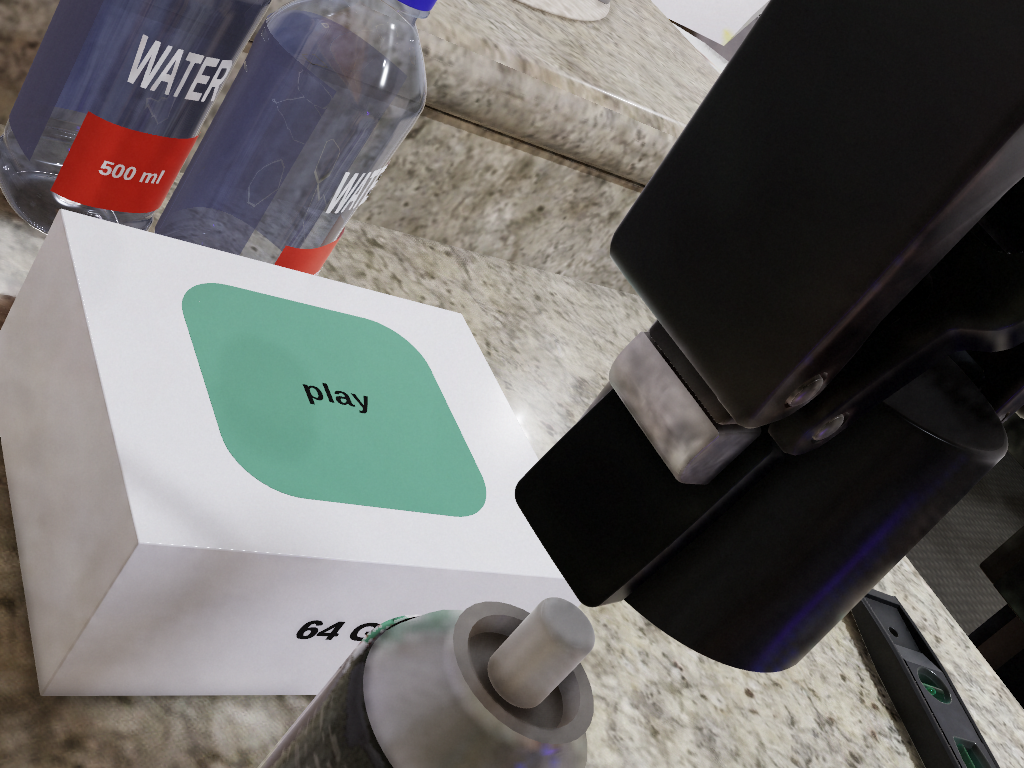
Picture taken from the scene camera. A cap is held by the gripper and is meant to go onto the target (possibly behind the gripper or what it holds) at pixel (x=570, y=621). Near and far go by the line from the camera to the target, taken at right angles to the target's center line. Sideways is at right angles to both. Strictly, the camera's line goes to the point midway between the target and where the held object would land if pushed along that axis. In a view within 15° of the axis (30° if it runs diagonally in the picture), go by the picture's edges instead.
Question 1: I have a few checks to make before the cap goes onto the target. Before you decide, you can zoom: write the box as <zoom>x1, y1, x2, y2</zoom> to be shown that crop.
<zoom>450, 398, 820, 768</zoom>
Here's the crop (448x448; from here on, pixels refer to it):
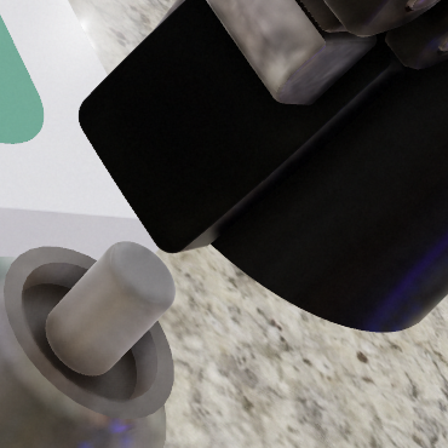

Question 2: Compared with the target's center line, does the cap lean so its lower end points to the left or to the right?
right

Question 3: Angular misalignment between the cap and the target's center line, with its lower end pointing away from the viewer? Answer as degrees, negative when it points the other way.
-1

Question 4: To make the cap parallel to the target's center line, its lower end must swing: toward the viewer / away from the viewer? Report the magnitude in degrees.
away, 1°

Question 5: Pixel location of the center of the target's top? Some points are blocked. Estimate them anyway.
(145, 270)

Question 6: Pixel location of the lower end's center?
(279, 178)

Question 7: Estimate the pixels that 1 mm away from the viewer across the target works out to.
4.0

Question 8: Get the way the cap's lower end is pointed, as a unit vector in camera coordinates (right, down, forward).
[-0.52, 0.73, 0.43]

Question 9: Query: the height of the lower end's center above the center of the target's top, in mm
24 mm

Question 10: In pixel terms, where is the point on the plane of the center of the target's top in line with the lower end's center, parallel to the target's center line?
(174, 287)

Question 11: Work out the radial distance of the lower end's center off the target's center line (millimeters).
5 mm
